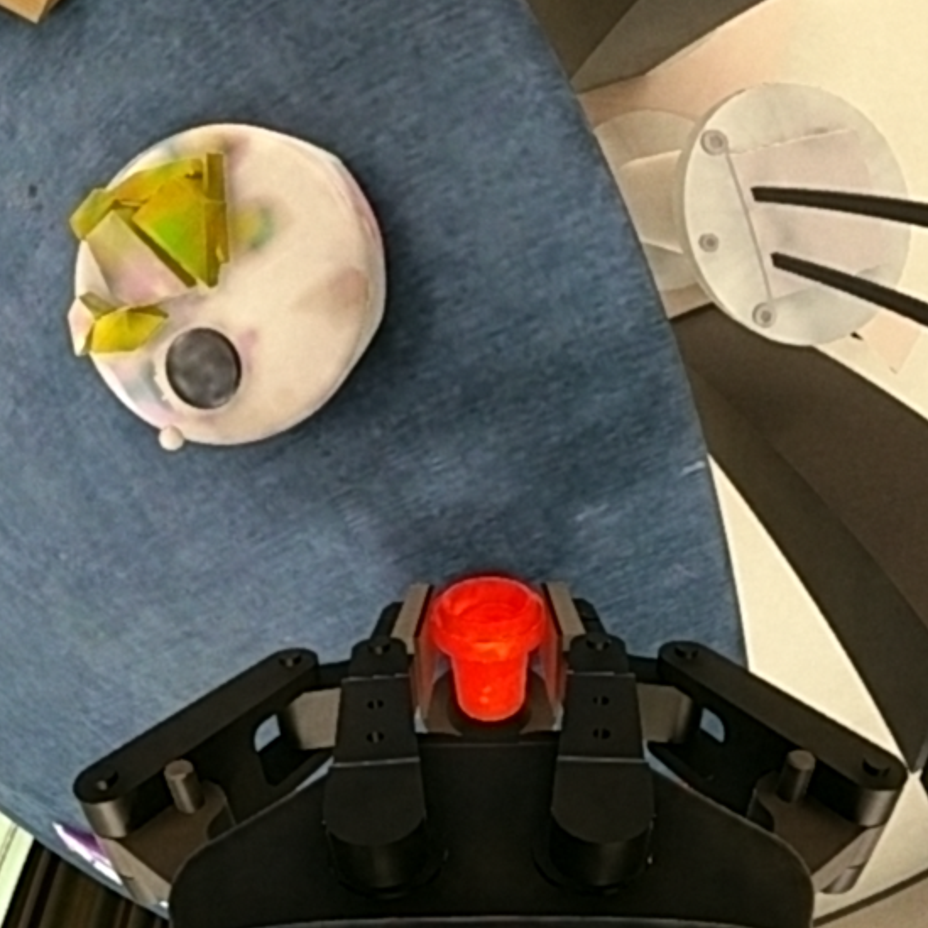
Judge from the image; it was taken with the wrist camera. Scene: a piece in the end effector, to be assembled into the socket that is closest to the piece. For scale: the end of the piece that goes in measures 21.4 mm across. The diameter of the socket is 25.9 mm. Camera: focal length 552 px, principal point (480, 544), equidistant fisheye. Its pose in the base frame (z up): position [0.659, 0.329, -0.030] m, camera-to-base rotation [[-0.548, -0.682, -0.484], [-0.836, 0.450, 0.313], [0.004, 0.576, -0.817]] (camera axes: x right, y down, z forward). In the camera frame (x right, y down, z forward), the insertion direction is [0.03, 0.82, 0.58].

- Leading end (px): (491, 701)
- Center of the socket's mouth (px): (489, 707)
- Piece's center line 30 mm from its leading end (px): (488, 616)
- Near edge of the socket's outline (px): (490, 742)
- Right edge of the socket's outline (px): (532, 705)
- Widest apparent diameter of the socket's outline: 86 px
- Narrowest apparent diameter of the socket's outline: 67 px
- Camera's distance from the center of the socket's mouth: 16.8 cm
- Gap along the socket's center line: 2 mm
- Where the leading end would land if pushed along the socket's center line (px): (491, 706)
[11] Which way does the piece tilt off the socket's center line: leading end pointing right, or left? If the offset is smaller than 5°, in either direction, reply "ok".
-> ok
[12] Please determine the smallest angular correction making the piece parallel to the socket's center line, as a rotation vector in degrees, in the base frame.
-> [-6, -10, 0]
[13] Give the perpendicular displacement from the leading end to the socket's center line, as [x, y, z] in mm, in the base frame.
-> [0.3, 0.5, 0.4]
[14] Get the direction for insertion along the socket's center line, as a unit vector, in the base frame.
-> [-0.85, 0.52, 0.00]
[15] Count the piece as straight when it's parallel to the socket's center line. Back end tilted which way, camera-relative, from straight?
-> Away from the camera.
